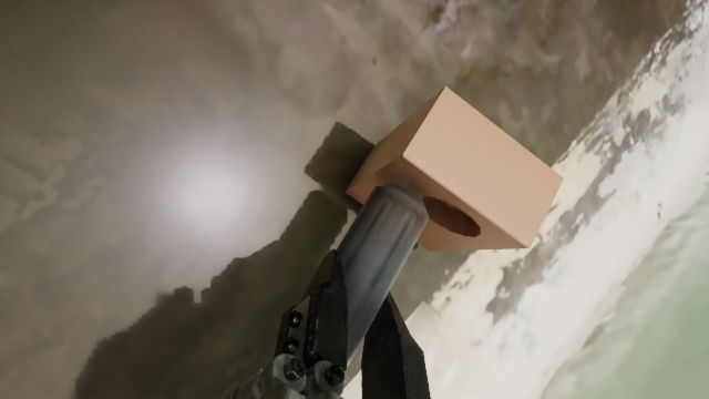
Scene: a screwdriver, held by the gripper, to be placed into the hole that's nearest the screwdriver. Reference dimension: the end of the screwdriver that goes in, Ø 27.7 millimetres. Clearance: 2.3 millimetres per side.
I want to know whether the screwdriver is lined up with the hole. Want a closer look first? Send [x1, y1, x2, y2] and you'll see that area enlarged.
[240, 110, 460, 330]
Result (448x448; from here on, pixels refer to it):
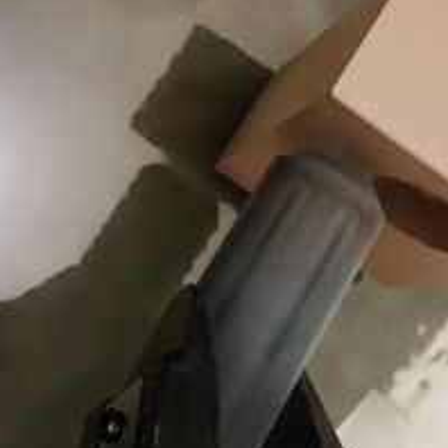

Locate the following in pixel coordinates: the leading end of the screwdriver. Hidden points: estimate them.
x=337, y=175

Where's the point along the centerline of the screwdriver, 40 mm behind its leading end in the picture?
x=240, y=335

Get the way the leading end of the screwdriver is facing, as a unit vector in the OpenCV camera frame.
[0.52, -0.81, 0.26]

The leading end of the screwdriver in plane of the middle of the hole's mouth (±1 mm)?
No

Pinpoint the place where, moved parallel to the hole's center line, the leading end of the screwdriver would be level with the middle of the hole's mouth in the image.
x=343, y=166

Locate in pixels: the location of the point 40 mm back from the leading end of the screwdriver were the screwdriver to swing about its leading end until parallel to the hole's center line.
x=240, y=335

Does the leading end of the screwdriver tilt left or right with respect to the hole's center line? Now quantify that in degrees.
0 degrees

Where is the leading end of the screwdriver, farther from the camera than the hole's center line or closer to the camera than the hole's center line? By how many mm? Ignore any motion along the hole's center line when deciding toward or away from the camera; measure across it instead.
Closer, 4.0 mm
